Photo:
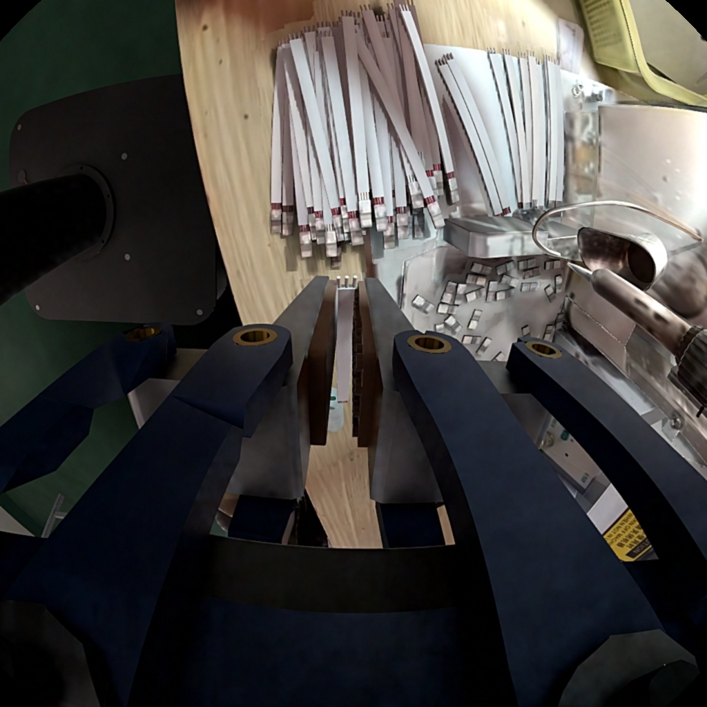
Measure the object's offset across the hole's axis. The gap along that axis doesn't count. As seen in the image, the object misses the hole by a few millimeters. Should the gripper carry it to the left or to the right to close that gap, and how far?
To the left, 7.4 mm
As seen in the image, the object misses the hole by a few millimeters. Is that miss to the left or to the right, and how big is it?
To the right, 7.4 mm
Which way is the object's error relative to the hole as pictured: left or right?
Right
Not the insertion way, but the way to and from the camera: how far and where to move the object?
10.1 mm farther from the camera
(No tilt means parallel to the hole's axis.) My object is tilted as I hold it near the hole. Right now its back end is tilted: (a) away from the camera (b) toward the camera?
b
